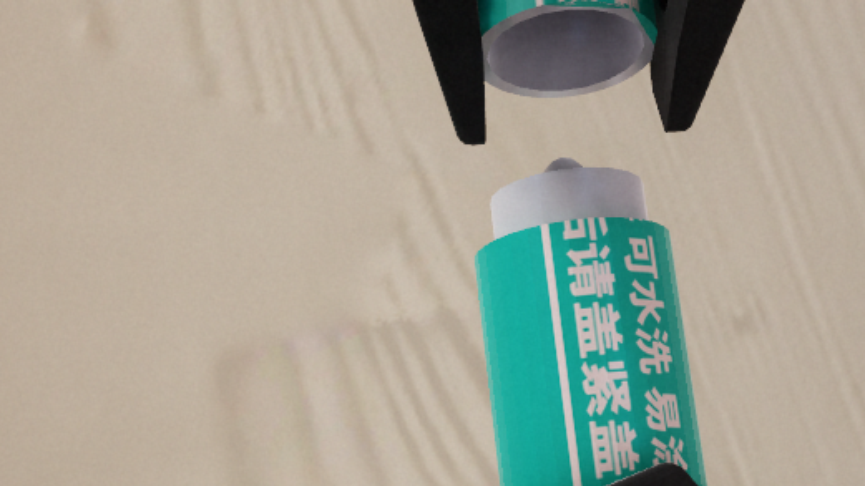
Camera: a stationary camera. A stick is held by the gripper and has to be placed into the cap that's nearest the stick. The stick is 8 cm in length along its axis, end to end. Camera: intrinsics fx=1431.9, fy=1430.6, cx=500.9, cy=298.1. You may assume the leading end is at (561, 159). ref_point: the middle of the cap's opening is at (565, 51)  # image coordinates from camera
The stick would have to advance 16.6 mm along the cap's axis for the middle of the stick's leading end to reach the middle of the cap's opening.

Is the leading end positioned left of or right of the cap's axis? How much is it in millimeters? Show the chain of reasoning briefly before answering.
Leading end at (561, 159), cap at (565, 51)
Gap along the axis ≈ 16.6 mm
Pushed straight in, it lands at (549, 47)
Its miss has a component of 15.6 px left
Scale that way ≈ 7.48 px/mm
Offset = 15.6 / 7.48 = 2.1 mm
Answer: left, 2.1 mm

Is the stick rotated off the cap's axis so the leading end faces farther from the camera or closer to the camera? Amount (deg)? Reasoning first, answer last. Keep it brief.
If it were straight, the stick would be seen about 64° from end-on
It's seen about 71° from end-on
Its rear end leans 71 - 64 = 7° farther from the camera, so its leading end points closer to the camera
Answer: closer, 7 degrees

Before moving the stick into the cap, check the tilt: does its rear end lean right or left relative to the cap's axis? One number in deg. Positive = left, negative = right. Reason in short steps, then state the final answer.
Leading end at (561, 159)
30 mm back along its center line: (591, 385)
If it were straight, that would be at (585, 379)
The difference has a component of 4.9 px right
At about 8.12 px/mm, that's 4.9 / 8.12 = 0.6 mm
Its rear end leans asin(0.6 / 30) = 1° that way, so its leading end points left
Answer: -1

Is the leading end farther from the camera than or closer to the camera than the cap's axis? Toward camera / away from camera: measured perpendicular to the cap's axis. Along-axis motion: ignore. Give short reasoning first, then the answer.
Leading end at (561, 159), cap at (565, 51)
Gap along the axis ≈ 16.6 mm
Pushed straight in, it lands at (549, 47)
Its miss has a component of 6.4 px closer to the camera
Scale that way ≈ 3.77 px/mm
Offset = 6.4 / 3.77 = 1.7 mm
Answer: closer
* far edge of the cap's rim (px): (569, 89)
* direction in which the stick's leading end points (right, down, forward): [-0.11, -0.96, 0.24]
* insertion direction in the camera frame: [-0.08, -0.93, 0.35]
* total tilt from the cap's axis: 6 degrees
